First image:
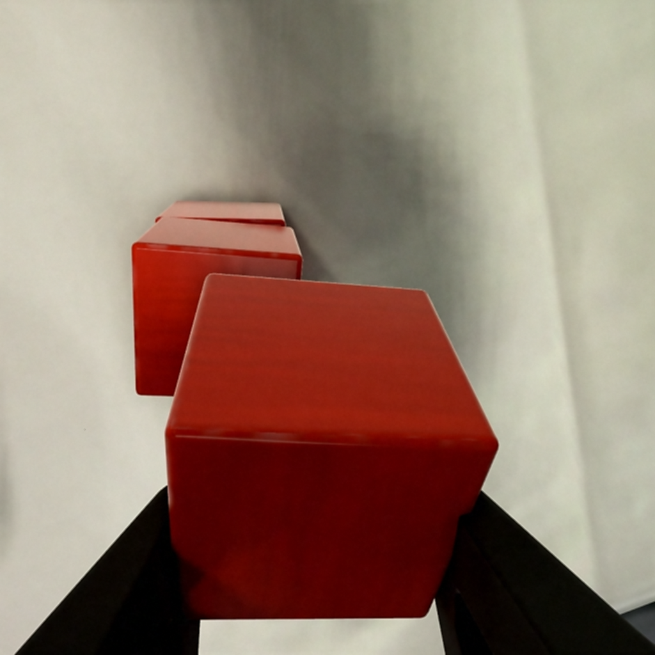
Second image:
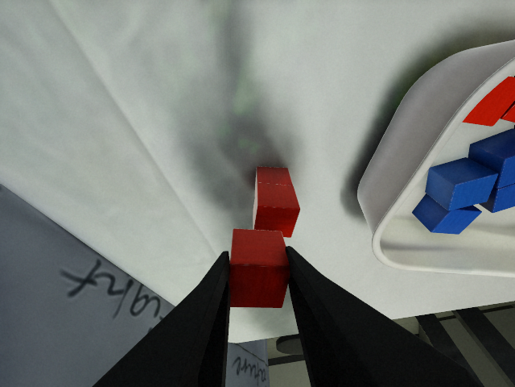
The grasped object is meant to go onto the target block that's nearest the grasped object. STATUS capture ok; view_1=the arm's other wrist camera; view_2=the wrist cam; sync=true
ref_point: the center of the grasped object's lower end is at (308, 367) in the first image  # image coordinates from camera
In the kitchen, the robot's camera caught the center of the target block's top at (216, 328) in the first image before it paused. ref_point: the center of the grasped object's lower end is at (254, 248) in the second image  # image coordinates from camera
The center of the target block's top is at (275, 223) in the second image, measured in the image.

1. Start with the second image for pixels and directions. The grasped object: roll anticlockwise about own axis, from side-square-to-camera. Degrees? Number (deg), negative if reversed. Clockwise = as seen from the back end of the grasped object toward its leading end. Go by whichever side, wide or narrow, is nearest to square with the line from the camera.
-10

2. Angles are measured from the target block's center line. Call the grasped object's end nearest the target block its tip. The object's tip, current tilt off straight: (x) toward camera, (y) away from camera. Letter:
y

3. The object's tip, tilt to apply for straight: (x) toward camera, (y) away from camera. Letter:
x

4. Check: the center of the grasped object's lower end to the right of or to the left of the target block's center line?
Left

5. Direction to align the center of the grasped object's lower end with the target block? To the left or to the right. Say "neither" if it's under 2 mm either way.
Right

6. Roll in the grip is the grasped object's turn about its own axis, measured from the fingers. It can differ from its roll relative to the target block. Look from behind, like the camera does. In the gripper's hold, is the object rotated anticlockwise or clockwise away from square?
It's rotated clockwise by 9 degrees.
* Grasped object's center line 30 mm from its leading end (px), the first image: (319, 536)
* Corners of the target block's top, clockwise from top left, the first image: (129, 241), (304, 254), (291, 402), (133, 397)
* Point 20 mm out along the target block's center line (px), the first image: (207, 373)
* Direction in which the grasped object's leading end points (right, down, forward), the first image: [-0.07, -0.55, 0.83]
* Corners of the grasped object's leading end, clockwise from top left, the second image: (232, 227), (281, 230), (274, 267), (229, 265)
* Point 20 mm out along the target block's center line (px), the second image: (278, 244)
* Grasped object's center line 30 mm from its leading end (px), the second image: (258, 286)
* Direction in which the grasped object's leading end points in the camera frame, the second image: [-0.07, -0.41, 0.91]
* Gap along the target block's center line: 22.8 mm
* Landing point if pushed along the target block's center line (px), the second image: (254, 224)
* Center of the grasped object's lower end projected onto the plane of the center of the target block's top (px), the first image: (297, 318)
